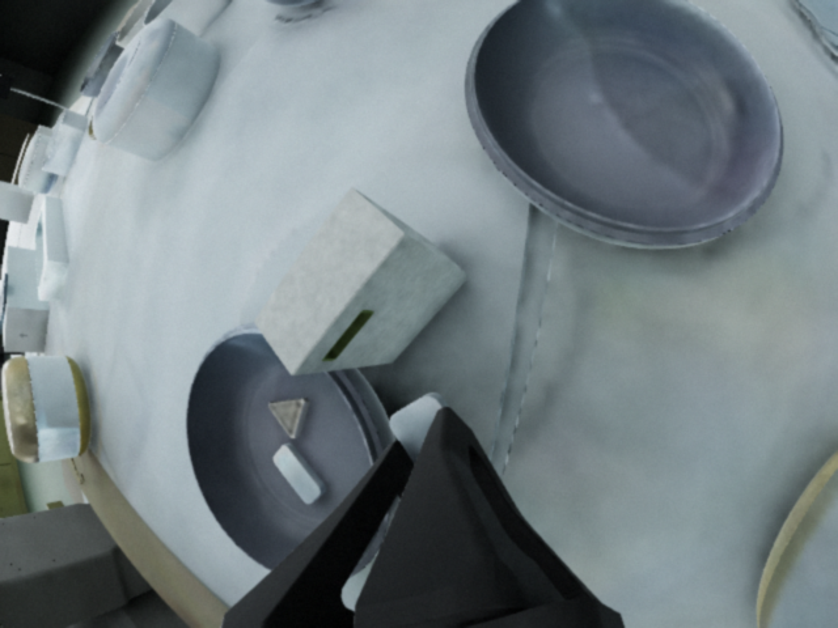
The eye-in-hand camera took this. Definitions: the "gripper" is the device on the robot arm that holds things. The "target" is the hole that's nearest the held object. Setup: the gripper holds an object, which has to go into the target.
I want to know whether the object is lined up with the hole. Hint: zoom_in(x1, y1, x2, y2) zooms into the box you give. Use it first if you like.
zoom_in(300, 260, 460, 420)
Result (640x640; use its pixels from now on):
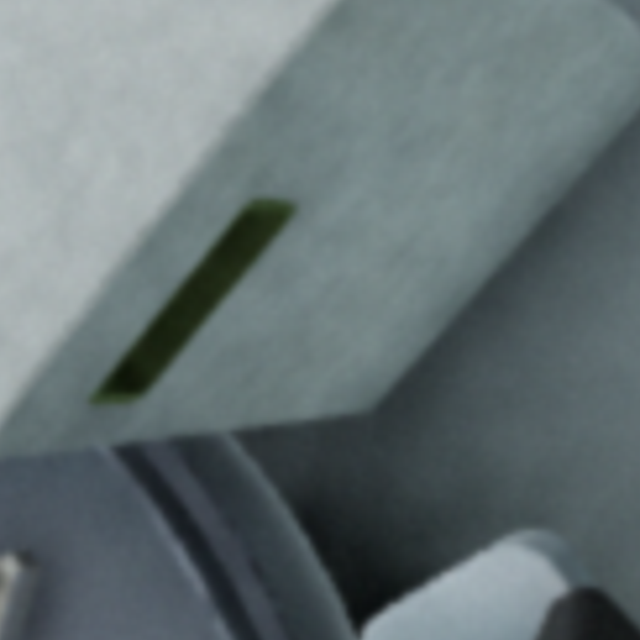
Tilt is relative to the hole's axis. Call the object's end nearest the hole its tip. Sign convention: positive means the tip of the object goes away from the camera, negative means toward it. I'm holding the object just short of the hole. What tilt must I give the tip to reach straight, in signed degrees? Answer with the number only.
11
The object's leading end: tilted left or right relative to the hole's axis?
Right
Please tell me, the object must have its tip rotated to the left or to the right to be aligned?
To the left.
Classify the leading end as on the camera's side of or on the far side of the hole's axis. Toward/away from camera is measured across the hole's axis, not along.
Far side
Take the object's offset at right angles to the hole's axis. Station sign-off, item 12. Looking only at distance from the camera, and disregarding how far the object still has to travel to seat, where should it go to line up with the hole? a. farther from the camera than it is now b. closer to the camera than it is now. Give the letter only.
b
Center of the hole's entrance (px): [192, 305]
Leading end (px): [443, 575]
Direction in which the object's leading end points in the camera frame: [-0.53, -0.83, 0.16]
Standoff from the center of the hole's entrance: 30 mm
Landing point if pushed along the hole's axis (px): [211, 316]
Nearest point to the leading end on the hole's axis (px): [431, 574]
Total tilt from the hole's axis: 15°
